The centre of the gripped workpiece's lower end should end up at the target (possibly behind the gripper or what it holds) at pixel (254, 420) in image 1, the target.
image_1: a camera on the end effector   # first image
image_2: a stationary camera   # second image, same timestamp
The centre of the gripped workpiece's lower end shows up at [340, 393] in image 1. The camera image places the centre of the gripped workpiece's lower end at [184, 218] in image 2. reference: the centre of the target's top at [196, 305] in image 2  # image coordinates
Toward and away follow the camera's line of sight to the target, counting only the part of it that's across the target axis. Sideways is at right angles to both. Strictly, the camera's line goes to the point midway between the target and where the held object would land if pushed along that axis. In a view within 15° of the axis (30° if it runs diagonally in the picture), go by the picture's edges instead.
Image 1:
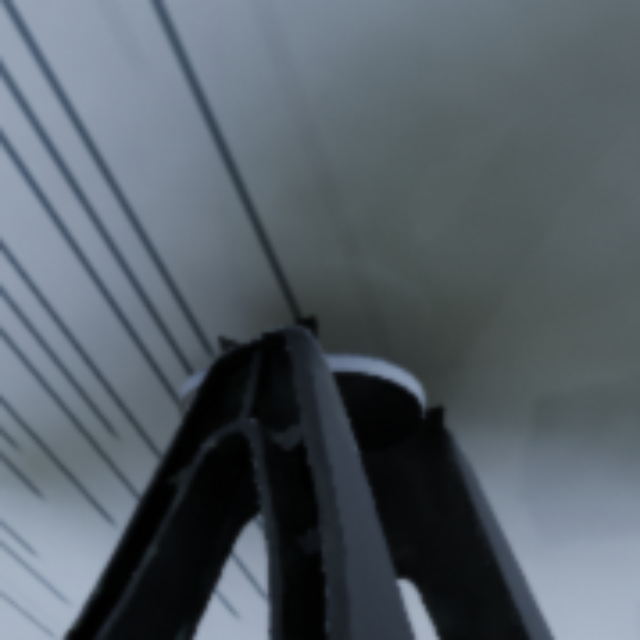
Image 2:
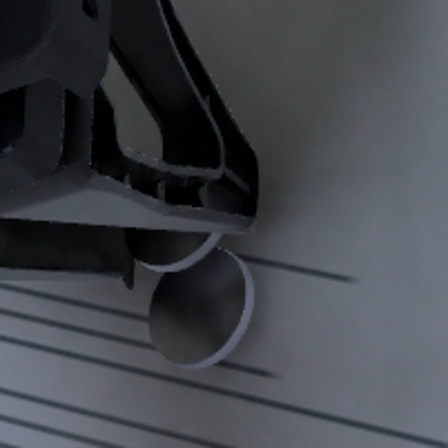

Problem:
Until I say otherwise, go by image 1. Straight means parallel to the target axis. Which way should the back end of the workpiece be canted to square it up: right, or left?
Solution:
It should be canted left.

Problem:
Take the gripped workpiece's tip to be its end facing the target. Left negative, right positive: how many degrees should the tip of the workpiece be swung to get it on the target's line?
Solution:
6°

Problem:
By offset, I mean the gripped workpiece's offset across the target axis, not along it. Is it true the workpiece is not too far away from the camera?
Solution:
Yes

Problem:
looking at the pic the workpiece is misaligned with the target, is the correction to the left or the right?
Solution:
to the left

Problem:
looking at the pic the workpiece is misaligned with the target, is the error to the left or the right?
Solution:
to the right
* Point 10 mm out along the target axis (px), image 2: [157, 286]
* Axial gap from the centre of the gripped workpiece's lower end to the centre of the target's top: 0.9 mm
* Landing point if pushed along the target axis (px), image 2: [188, 219]
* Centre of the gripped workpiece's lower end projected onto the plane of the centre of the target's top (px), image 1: [341, 386]
